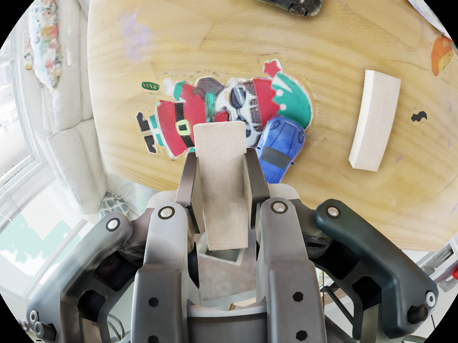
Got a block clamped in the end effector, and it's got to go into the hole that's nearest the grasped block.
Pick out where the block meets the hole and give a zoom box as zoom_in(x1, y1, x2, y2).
zoom_in(140, 120, 350, 330)
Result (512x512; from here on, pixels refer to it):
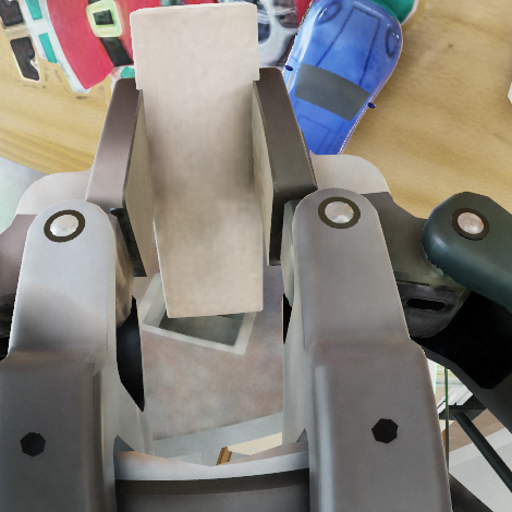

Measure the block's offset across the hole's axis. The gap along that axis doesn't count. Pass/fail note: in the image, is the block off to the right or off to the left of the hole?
Off to the right

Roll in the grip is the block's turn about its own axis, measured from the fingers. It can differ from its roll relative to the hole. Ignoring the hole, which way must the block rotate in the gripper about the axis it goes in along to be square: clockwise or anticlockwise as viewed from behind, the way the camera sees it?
clockwise

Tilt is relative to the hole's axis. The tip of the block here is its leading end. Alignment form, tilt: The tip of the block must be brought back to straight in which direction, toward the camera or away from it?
The tip must be brought back 15° away from the camera.

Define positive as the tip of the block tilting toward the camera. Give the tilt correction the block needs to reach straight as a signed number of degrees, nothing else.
-15

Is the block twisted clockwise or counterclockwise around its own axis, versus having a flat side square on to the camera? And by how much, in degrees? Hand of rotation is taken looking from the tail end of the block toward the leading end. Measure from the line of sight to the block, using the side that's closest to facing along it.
0 degrees

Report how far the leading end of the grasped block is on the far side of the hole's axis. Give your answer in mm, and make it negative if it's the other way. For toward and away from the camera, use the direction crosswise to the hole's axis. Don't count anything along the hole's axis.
-2

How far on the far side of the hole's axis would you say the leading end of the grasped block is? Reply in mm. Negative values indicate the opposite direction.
-2

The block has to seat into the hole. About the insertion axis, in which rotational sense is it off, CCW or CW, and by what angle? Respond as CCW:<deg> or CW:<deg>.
CCW:21

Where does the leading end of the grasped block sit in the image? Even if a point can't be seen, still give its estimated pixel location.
(214, 298)

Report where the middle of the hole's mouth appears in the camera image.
(196, 311)

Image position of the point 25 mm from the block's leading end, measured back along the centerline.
(208, 220)

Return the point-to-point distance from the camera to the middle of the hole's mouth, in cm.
12.9 cm

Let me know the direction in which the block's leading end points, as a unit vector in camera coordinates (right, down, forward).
[0.05, 0.95, 0.32]

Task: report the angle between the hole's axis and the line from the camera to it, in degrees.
33 degrees

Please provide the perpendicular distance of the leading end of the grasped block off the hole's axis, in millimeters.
6 mm
